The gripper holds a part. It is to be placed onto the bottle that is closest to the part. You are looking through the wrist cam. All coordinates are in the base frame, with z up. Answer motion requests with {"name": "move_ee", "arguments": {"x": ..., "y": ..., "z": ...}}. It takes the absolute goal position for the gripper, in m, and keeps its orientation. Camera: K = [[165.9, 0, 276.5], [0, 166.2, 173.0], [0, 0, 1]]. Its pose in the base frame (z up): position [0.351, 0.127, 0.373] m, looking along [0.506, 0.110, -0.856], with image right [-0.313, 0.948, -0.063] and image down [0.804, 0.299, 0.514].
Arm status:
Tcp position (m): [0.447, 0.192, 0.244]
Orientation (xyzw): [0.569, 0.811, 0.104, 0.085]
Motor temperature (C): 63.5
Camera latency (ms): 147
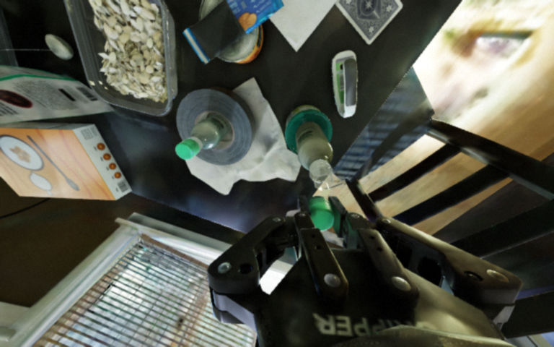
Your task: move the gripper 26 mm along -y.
{"name": "move_ee", "arguments": {"x": 0.447, "y": 0.166, "z": 0.244}}
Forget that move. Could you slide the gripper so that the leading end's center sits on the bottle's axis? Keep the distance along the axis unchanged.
{"name": "move_ee", "arguments": {"x": 0.428, "y": 0.194, "z": 0.244}}
